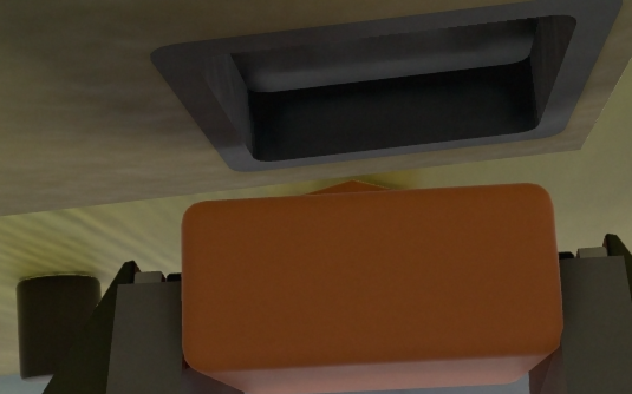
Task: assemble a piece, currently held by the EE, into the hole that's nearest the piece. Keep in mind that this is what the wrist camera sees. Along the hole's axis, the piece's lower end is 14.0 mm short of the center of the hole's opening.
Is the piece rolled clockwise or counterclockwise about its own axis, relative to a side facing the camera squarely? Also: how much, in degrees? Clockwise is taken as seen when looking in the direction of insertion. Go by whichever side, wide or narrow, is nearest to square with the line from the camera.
counterclockwise, 2°

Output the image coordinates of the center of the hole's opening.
(391, 100)

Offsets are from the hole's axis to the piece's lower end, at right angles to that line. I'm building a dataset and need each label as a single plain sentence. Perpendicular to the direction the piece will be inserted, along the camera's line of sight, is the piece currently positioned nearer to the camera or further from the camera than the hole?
It is positioned nearer to the camera.

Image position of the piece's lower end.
(371, 229)

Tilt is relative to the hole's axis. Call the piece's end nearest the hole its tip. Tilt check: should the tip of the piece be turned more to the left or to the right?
left

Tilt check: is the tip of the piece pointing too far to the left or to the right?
right

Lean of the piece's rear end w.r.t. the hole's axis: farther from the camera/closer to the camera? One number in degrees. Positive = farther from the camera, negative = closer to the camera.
-2

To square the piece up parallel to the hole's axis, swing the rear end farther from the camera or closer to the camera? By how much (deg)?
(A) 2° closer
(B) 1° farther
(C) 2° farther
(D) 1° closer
C

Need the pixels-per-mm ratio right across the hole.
9.7

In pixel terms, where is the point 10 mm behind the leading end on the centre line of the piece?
(376, 331)

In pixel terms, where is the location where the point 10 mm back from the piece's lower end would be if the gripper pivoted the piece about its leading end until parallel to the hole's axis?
(382, 331)

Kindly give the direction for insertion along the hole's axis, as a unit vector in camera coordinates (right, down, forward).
[-0.10, -0.98, 0.16]

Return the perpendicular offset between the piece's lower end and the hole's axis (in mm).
5.0 mm
